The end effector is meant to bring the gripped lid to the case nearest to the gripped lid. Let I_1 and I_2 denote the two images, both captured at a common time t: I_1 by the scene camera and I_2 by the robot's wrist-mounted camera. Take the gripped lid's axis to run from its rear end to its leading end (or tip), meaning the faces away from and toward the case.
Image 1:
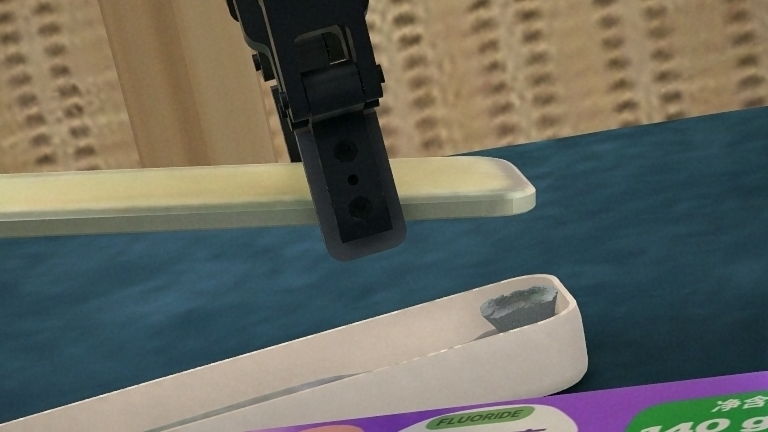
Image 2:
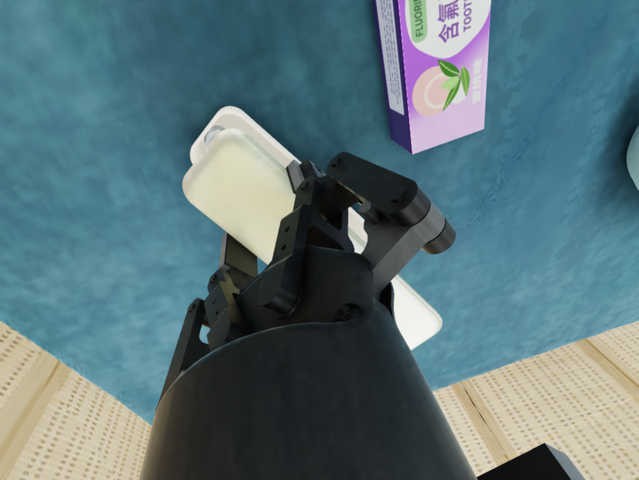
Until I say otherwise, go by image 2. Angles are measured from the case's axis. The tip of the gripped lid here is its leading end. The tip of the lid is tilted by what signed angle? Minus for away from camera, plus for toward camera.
-12.0°

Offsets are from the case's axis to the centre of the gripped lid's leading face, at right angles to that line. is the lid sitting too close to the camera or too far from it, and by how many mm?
too far from the camera, 4.5 mm

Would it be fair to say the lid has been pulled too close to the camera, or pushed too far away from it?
pushed

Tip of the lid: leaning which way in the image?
Right

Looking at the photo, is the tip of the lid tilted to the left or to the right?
To the right.
